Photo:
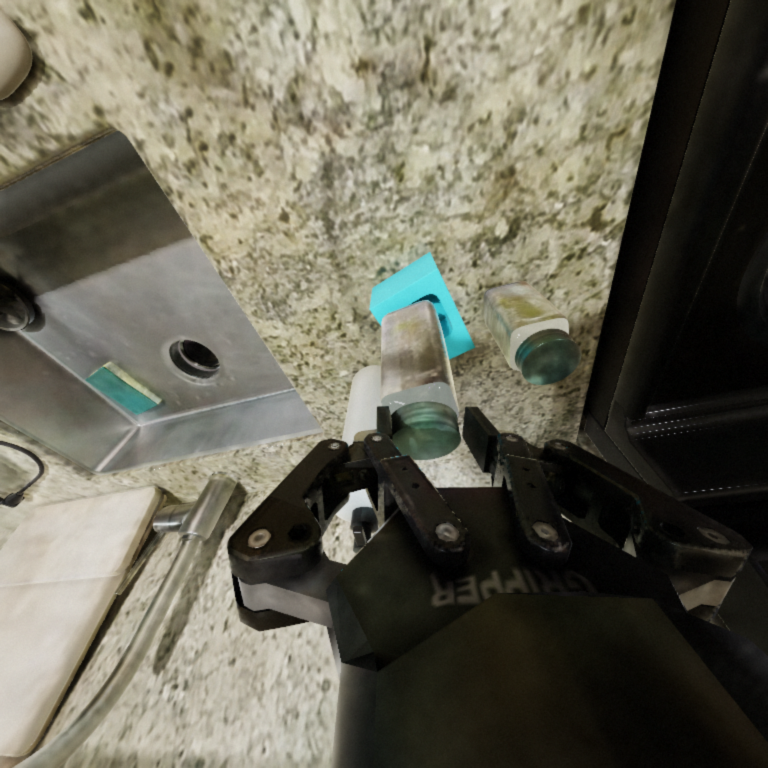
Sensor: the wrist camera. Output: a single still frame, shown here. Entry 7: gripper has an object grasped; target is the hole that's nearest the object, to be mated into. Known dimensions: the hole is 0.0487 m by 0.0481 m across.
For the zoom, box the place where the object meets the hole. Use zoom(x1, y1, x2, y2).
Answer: zoom(260, 200, 540, 480)
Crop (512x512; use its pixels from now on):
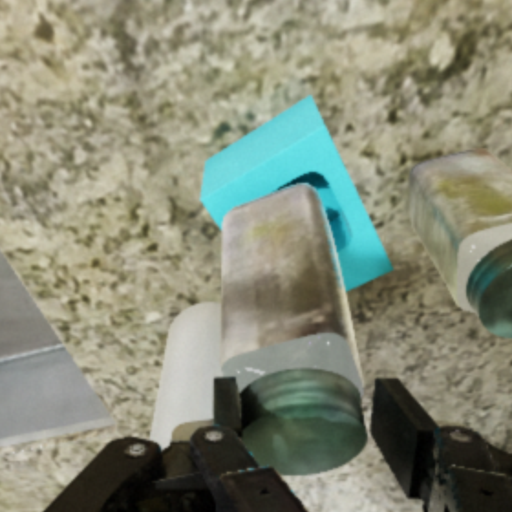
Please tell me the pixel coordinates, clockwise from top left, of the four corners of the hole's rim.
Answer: (232, 214), (319, 164), (358, 241), (277, 282)
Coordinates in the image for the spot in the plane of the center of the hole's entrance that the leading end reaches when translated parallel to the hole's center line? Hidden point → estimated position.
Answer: (277, 216)
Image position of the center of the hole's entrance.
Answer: (296, 228)
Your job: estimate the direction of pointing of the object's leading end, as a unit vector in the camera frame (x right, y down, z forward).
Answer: [-0.01, -0.74, 0.67]
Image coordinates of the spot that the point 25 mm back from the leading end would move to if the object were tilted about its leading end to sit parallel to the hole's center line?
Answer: (283, 258)
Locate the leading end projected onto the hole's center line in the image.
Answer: (299, 243)
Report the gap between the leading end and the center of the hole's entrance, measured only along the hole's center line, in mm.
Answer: 17 mm
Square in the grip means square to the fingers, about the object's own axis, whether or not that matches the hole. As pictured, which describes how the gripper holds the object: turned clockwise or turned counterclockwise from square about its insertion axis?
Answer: It's held turned counterclockwise from square.
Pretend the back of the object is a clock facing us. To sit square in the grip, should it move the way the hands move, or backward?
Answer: It should move the way the hands move, 24.0°.
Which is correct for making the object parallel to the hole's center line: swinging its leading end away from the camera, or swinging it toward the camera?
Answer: away
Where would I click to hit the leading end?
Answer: (279, 231)
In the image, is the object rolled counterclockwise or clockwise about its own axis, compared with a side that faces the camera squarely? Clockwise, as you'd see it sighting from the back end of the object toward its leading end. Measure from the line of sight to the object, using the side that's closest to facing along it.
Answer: counterclockwise
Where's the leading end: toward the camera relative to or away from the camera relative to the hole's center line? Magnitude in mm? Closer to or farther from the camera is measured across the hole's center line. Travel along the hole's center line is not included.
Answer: toward, 9 mm
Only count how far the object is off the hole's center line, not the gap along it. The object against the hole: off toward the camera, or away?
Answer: toward the camera
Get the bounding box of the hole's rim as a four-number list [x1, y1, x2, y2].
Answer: [232, 164, 358, 282]
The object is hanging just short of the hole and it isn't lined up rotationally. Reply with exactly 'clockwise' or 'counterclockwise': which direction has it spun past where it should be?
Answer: clockwise
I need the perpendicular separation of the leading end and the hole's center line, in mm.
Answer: 12 mm
